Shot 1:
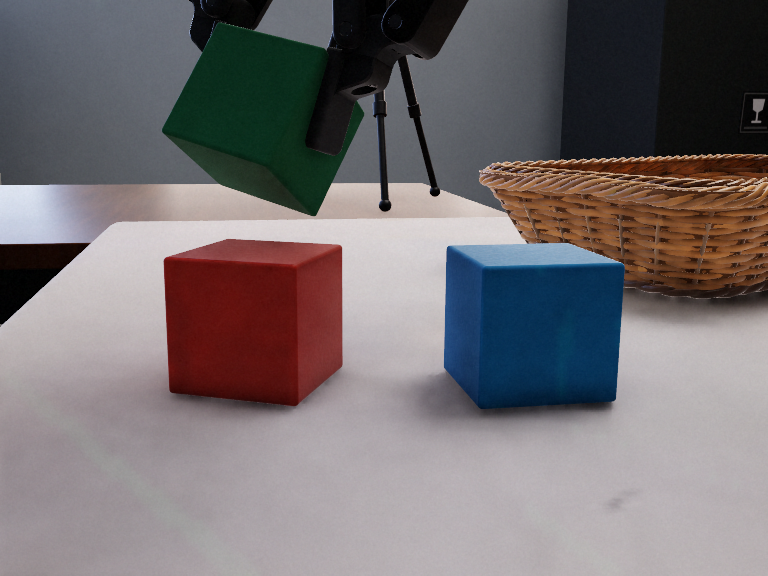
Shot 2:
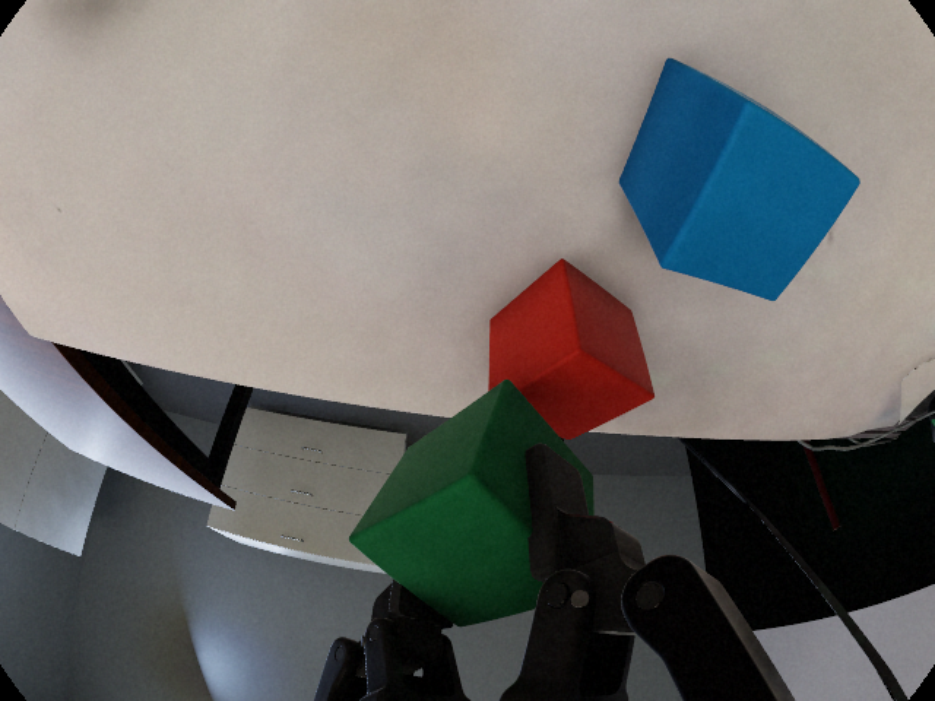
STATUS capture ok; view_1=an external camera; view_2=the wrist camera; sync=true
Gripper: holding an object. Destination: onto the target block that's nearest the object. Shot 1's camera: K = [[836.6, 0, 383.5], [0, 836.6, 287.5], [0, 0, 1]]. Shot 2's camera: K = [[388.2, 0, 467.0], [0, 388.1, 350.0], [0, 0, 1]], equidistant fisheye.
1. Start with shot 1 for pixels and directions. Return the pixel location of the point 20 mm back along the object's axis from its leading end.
(262, 132)
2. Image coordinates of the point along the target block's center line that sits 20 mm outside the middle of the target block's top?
(256, 195)
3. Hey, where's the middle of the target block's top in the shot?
(257, 250)
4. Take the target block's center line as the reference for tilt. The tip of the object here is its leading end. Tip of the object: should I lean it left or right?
Right.
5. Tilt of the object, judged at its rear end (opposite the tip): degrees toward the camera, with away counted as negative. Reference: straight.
-18.6°
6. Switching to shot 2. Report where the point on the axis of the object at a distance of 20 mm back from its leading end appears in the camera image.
(487, 499)
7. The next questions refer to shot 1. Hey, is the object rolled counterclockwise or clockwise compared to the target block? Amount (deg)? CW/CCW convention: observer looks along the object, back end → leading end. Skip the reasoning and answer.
7.2° clockwise
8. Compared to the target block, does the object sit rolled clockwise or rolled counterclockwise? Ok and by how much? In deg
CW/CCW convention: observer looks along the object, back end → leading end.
7.2° clockwise
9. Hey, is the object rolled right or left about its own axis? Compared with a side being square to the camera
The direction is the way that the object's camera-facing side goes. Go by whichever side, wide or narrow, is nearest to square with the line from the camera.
Left
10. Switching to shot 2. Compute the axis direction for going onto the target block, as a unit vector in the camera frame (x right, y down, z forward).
[0.05, -0.79, 0.62]
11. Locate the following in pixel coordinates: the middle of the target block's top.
(573, 405)
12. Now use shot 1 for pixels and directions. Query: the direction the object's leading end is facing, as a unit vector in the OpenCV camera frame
[-0.41, 0.90, -0.18]
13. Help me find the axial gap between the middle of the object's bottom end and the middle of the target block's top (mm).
25
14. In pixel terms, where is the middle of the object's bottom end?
(240, 176)
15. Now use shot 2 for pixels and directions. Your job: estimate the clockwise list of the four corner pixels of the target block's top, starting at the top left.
(485, 410), (579, 350), (657, 398), (568, 441)
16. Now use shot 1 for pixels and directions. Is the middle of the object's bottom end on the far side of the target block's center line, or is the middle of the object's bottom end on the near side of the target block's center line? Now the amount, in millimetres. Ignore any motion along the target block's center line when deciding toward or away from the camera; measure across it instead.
29 mm to the far side
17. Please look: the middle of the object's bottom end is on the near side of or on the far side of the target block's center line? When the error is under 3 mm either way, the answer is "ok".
Far side
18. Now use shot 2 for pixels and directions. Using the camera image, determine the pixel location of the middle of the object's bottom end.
(498, 462)
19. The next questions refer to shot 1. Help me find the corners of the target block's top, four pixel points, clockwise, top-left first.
(161, 257), (226, 237), (343, 244), (295, 265)
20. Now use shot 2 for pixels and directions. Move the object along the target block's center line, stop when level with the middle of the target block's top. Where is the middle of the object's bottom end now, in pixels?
(499, 403)
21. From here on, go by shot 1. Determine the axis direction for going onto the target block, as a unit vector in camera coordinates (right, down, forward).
[-0.01, 0.98, 0.20]
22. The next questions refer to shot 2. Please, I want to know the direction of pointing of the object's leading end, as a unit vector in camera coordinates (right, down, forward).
[0.24, -0.35, 0.90]
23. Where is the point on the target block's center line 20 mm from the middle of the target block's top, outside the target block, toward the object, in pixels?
(578, 451)
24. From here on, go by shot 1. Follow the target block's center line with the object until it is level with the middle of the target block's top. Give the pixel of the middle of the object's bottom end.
(242, 239)
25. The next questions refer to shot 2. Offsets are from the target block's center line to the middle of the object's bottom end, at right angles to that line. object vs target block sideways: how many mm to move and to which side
29 mm, right
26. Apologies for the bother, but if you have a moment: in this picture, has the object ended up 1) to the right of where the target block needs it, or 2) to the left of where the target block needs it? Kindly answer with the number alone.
2
